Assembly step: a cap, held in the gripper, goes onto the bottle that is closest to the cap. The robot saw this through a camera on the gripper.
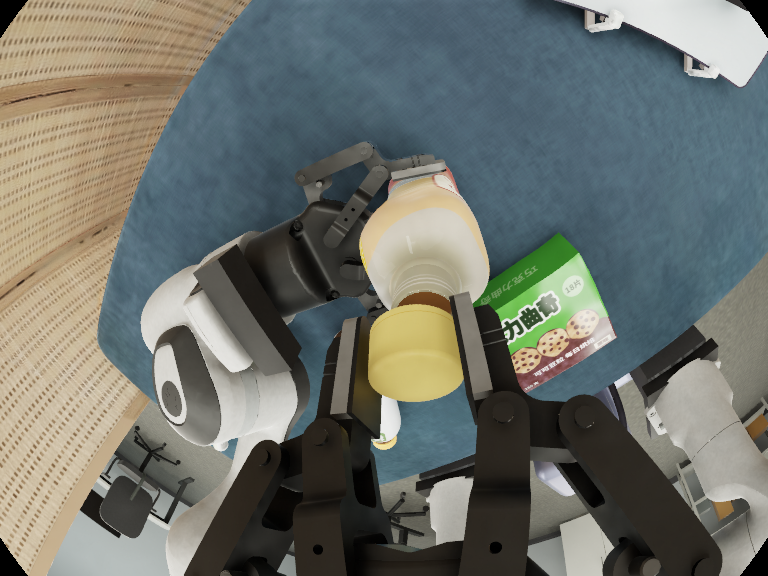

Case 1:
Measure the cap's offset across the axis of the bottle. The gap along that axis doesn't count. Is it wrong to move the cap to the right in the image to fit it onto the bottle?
No
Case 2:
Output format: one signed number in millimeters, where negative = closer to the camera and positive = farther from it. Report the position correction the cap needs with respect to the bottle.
-1.6
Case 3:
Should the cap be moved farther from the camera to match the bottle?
No
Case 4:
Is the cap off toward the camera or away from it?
away
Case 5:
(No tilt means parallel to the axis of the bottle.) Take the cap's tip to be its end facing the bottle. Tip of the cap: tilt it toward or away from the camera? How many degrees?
Away, 12°
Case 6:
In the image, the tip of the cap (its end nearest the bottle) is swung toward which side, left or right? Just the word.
left
